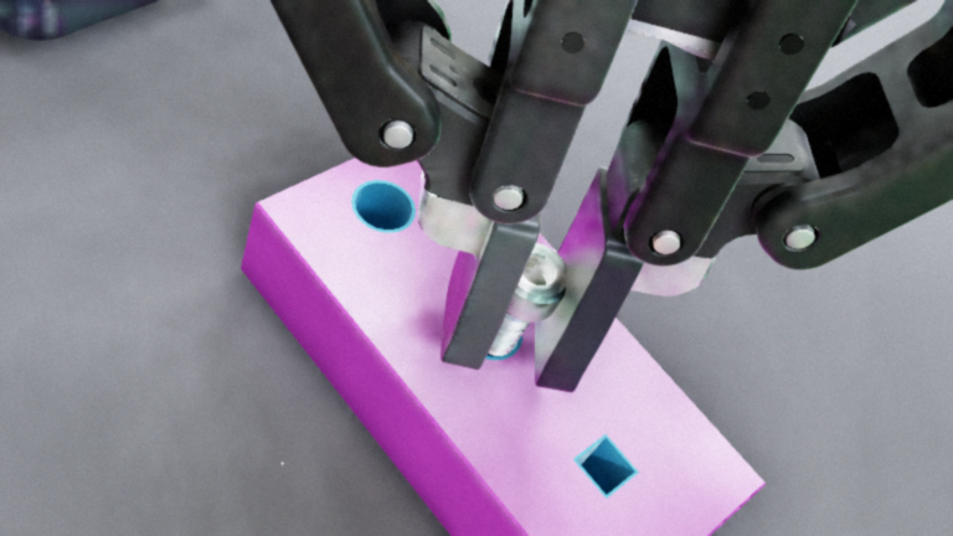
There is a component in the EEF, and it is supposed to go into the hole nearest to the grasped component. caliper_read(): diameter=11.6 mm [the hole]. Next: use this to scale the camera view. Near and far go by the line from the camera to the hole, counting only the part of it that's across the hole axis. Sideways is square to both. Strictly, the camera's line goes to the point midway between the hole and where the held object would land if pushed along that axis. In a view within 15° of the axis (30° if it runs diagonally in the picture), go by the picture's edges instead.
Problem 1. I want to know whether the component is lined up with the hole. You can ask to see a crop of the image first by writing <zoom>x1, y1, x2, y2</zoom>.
<zoom>420, 210, 620, 410</zoom>
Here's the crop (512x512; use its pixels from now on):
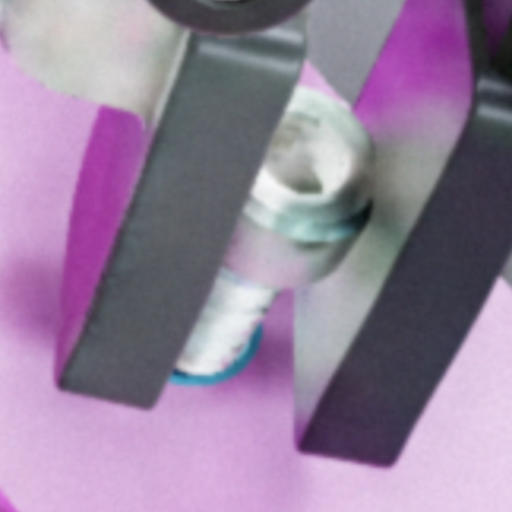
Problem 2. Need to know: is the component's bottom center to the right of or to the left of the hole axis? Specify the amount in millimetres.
right, 1.5 mm
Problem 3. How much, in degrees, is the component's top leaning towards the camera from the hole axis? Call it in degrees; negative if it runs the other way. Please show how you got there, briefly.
Bottom at (192, 327)
20 mm back along its center line: (284, 181)
If it were straight, that would be at (281, 181)
The difference has a component of 2.2 px further from the camera
At about 11.29 px/mm, that's 2.2 / 11.29 = 0.2 mm
Its top leans asin(0.2 / 20) = 1° that way, so its bottom points nearer to the camera
Answer: -1
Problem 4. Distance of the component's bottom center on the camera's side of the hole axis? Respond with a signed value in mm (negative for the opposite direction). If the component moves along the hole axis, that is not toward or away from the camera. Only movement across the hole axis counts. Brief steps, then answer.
Bottom at (192, 327), hole at (180, 308)
Gap along the axis ≈ 1.9 mm
Pushed straight in, it lands at (184, 340)
Its miss has a component of 24.4 px nearer to the camera
Scale that way ≈ 10.85 px/mm
Offset = 24.4 / 10.85 = 2.2 mm
Answer: 2.2
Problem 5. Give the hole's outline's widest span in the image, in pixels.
156 px
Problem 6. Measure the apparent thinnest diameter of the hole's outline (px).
126 px
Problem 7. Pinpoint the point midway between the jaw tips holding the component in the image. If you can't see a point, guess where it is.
(217, 331)
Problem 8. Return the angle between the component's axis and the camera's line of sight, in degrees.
36°
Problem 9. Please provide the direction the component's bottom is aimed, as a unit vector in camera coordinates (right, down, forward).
[-0.31, 0.55, 0.78]
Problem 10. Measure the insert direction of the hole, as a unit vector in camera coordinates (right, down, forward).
[-0.29, 0.55, 0.78]
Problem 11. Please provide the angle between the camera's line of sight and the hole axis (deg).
36°
